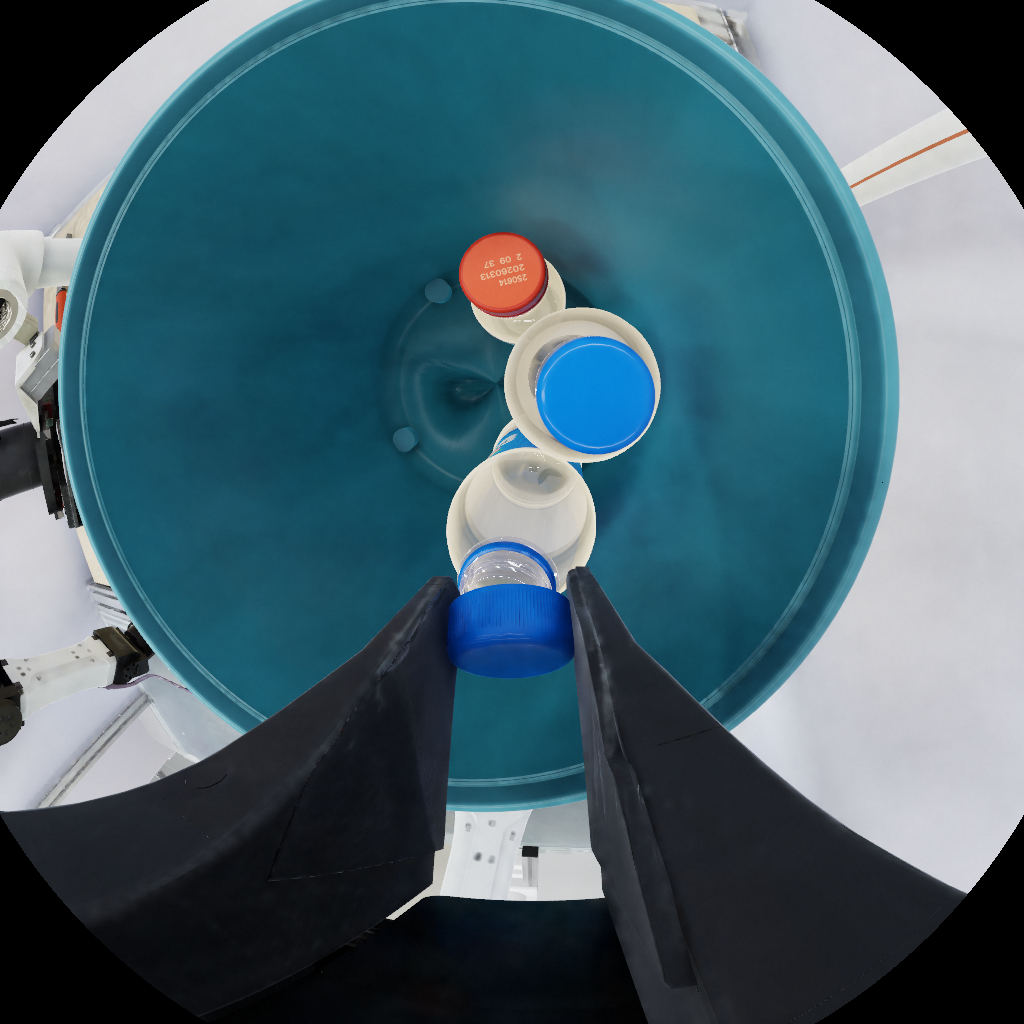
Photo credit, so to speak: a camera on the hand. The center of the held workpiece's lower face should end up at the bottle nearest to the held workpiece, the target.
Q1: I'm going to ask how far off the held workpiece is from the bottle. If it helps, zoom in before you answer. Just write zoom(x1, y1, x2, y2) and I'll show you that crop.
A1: zoom(390, 470, 620, 700)
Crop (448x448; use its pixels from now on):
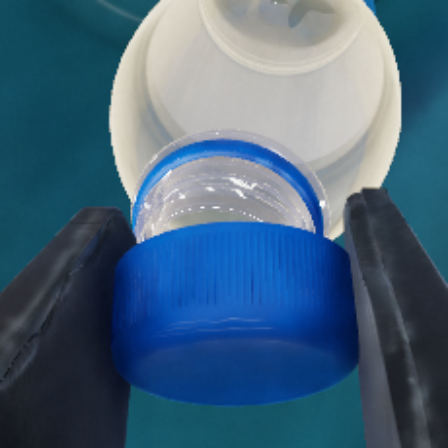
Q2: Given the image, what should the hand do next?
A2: Swing the held workpiece's rear end 12° left and 28° towards the camera, pivoting on its leading end. Move the held workpiece 2.5 mm left and 8.1 mm away from the camera. Then push it straight on.
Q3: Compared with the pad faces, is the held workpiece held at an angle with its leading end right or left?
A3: left
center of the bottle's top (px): [216, 276]
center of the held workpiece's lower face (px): [235, 280]
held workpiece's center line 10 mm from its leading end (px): [236, 353]
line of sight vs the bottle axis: 35°
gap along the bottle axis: 11.4 mm
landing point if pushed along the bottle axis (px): [244, 233]
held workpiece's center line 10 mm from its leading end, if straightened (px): [225, 328]
